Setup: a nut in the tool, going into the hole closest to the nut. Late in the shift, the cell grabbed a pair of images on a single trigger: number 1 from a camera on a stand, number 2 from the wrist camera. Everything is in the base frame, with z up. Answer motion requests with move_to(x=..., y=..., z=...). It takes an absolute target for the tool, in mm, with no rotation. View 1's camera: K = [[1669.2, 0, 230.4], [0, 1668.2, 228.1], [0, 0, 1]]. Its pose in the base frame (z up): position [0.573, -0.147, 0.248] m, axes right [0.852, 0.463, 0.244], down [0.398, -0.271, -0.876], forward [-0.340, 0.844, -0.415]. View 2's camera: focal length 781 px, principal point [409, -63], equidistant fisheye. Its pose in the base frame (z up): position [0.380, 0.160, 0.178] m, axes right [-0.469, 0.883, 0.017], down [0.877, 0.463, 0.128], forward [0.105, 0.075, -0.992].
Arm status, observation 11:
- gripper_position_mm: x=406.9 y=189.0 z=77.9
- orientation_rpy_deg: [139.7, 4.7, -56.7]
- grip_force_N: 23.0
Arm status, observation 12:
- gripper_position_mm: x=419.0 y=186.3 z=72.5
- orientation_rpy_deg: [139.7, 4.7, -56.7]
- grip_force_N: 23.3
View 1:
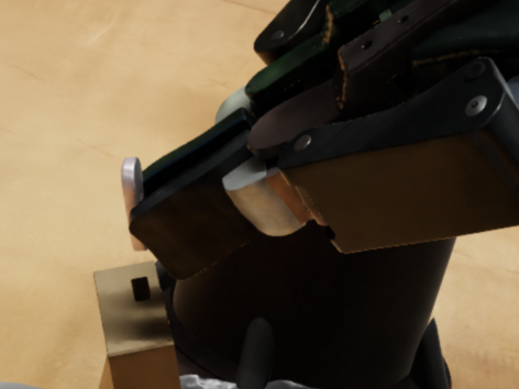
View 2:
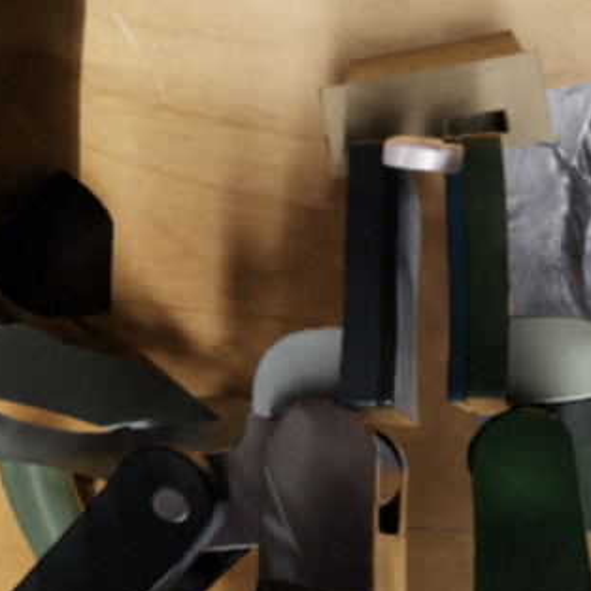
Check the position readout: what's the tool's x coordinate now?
419.0
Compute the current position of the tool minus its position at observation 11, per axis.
x=12.1 y=-2.7 z=-5.4
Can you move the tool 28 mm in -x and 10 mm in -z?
move_to(x=391.0, y=186.3, z=62.5)
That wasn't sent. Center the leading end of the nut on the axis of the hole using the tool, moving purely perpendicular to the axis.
move_to(x=413.1, y=190.7, z=72.0)
